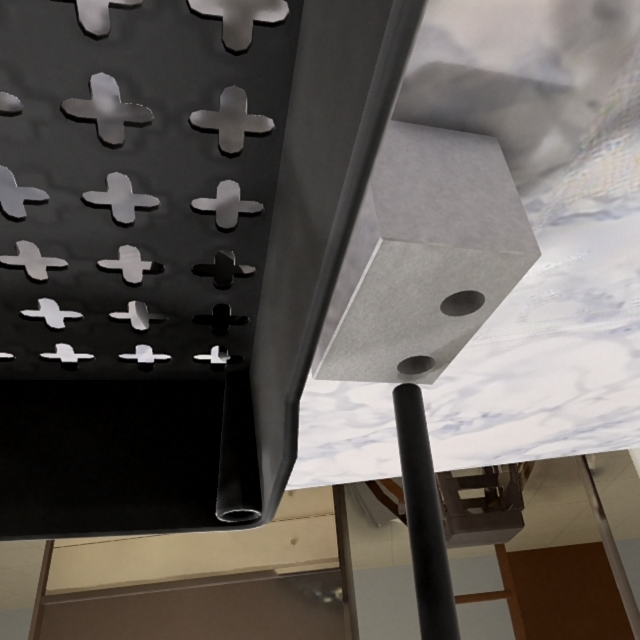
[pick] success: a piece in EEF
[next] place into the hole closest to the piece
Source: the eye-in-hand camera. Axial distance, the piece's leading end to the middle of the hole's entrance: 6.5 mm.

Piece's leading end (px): (406, 390)
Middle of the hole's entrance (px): (416, 365)
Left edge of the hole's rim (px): (396, 368)
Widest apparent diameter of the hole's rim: 39 px
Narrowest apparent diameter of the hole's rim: 18 px
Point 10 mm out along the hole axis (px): (420, 387)
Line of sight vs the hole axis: 62°
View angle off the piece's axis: 57°
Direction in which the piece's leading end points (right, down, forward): [-0.02, -0.76, 0.65]
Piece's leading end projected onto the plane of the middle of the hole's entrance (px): (403, 376)

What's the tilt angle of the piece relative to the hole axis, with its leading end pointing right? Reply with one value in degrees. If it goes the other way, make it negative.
2

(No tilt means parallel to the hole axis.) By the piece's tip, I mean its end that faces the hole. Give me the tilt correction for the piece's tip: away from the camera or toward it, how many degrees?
Toward the camera, 7°

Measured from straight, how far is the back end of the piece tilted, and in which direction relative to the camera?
7°, toward the camera

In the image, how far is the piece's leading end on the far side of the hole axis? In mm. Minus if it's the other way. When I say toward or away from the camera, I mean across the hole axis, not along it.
8.1

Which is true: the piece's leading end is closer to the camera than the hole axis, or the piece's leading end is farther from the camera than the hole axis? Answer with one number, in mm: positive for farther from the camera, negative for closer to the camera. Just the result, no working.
8.1
